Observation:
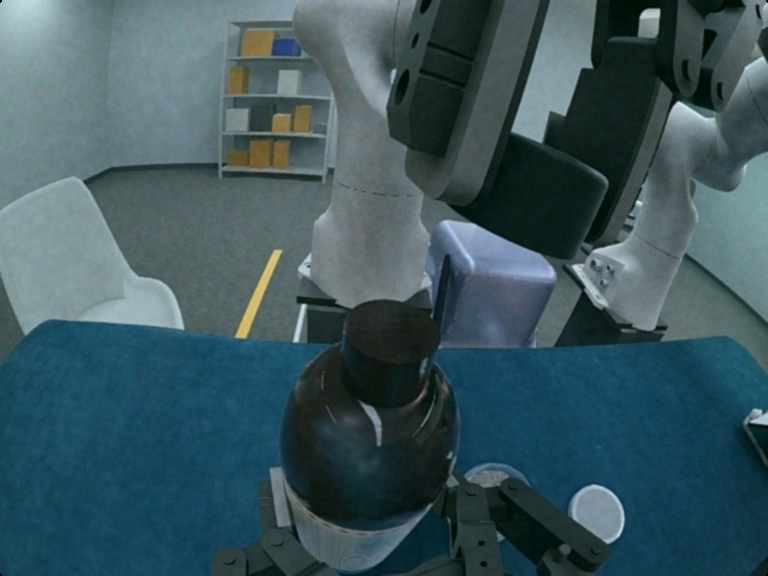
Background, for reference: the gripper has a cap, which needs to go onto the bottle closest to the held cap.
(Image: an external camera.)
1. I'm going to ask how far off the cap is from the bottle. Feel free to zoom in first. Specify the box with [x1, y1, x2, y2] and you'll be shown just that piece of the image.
[280, 70, 740, 530]
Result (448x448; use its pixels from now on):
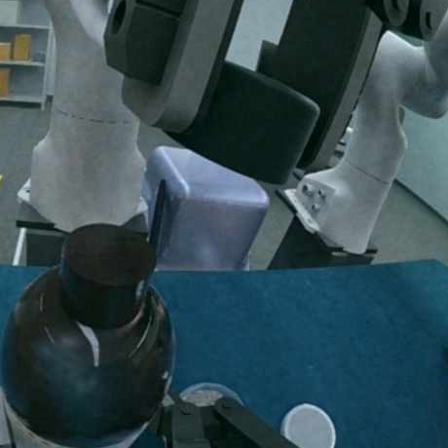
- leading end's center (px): [224, 149]
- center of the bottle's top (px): [110, 250]
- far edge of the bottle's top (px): [121, 226]
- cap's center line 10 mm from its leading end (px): [243, 102]
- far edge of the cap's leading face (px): [219, 134]
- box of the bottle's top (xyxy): [62, 223, 156, 285]
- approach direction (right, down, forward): [-0.15, 0.84, 0.53]
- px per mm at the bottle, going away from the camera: 2.5
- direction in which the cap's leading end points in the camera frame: [-0.26, 0.83, 0.50]
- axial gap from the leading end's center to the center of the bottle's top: 32.7 mm
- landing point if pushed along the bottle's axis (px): [180, 273]

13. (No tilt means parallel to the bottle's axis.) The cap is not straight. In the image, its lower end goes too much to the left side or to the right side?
left

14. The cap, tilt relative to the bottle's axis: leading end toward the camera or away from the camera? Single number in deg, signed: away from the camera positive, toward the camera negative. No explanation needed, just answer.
-3

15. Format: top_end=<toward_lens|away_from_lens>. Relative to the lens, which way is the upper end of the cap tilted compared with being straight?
top_end=away_from_lens
